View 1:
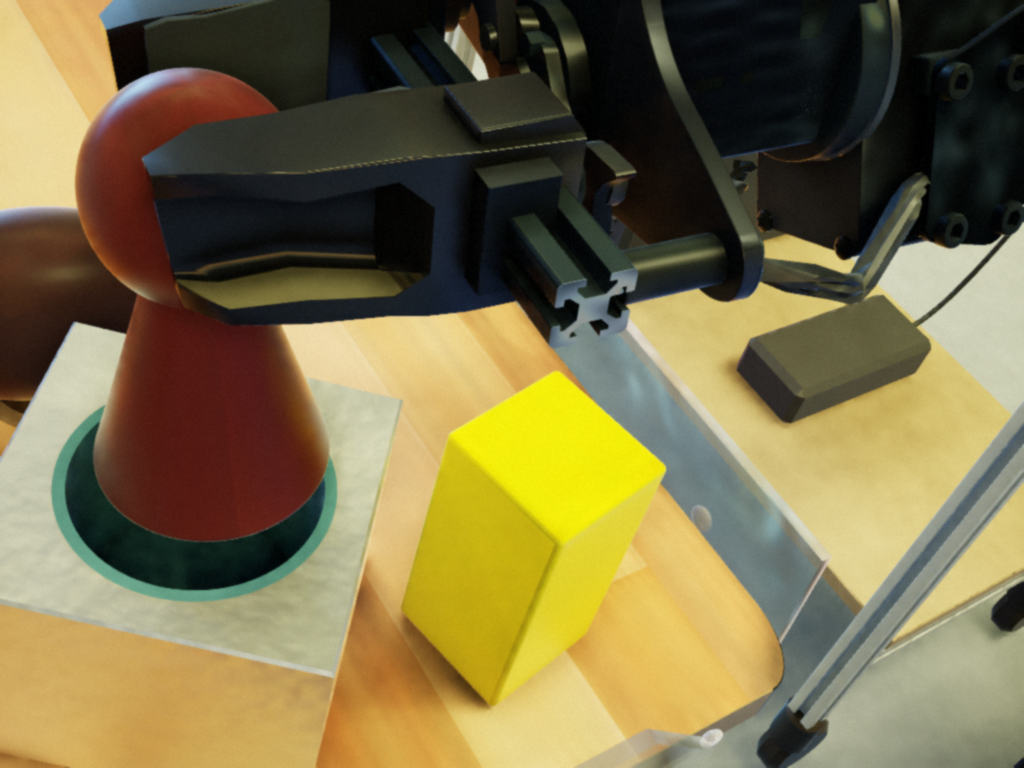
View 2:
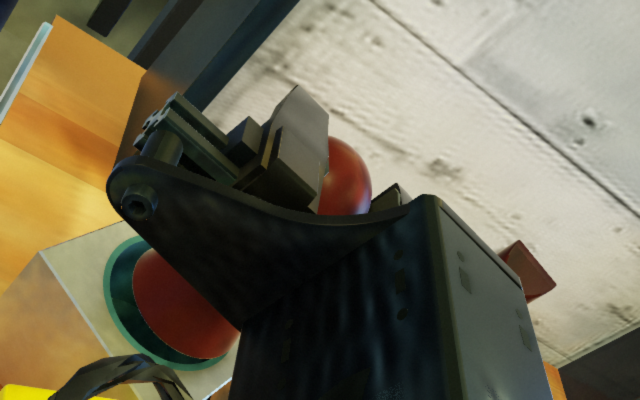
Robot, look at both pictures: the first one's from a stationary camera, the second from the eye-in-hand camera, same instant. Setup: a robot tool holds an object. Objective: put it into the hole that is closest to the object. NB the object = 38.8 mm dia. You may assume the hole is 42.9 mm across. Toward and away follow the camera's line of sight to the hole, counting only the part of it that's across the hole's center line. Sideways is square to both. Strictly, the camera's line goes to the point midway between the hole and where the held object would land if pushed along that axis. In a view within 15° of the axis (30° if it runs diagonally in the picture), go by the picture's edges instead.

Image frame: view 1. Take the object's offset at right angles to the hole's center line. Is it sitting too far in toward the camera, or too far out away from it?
Too far out away from it

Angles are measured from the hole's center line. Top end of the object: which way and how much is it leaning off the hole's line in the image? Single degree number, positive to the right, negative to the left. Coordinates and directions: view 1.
-5°

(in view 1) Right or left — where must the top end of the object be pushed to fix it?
It must be pushed to the right.

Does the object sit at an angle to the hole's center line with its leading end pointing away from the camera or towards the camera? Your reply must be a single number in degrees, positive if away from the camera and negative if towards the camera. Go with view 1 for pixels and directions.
-1
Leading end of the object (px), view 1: [214, 450]
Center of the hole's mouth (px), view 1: [198, 483]
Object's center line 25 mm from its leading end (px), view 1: [206, 347]
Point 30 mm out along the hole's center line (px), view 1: [205, 363]
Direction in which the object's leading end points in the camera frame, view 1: [-0.13, 0.68, 0.72]
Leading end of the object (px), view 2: [187, 301]
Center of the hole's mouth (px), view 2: [174, 299]
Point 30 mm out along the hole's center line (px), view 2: [230, 248]
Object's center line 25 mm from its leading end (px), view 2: [238, 256]
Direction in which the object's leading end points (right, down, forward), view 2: [-0.68, 0.58, 0.45]
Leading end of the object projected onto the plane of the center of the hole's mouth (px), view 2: [177, 309]
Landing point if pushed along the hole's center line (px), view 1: [212, 469]

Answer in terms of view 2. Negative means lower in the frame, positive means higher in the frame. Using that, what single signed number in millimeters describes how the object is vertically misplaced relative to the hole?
-3.1 mm

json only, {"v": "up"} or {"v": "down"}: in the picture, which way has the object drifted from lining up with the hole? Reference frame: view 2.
{"v": "down"}

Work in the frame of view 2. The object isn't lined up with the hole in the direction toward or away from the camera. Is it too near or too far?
Too near

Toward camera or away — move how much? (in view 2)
2.0 mm away from the camera.
